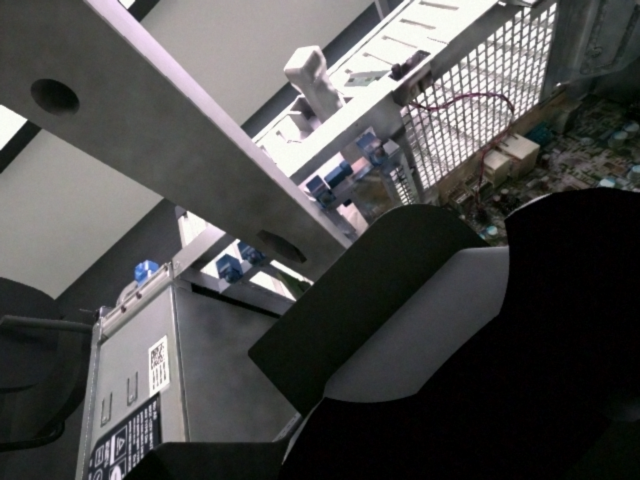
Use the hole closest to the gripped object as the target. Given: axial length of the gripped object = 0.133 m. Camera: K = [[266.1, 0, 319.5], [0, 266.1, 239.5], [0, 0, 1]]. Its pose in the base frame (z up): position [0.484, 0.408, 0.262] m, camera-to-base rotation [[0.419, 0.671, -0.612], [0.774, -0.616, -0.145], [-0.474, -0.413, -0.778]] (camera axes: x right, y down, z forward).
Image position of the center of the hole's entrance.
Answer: (284, 248)
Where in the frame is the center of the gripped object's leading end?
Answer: (294, 278)
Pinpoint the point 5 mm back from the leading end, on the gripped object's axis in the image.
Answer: (300, 286)
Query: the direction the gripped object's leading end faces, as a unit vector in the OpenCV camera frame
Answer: [-0.62, -0.63, 0.46]
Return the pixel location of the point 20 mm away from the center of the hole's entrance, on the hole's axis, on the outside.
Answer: (301, 283)
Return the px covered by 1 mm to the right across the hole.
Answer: 2.3
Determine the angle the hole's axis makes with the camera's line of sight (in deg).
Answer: 50°
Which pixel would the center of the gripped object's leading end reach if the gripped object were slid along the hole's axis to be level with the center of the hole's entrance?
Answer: (286, 262)
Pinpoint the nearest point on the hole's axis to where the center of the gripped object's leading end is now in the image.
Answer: (292, 265)
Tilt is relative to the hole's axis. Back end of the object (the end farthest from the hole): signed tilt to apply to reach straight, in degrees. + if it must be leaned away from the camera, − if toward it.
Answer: -8°
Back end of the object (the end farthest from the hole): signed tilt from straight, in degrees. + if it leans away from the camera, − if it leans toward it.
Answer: 8°
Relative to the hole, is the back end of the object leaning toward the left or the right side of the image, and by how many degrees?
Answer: Toward the right side, 13 degrees
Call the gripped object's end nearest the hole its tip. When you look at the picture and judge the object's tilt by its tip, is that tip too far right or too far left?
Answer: The tip is too far left.
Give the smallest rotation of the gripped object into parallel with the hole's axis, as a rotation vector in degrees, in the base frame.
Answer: [0, -11, -9]
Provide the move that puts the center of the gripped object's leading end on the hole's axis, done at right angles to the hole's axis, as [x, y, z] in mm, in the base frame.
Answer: [0.0, 5.3, 8.3]
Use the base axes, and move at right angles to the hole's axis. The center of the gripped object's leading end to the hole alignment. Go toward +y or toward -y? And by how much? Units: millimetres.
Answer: +y, 5.3 mm
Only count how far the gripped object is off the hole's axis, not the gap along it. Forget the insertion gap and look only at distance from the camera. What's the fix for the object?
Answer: Move it toward the camera.
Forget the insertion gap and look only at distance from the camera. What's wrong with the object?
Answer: Too far from the camera.
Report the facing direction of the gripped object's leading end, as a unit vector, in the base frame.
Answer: [-0.97, -0.16, 0.20]
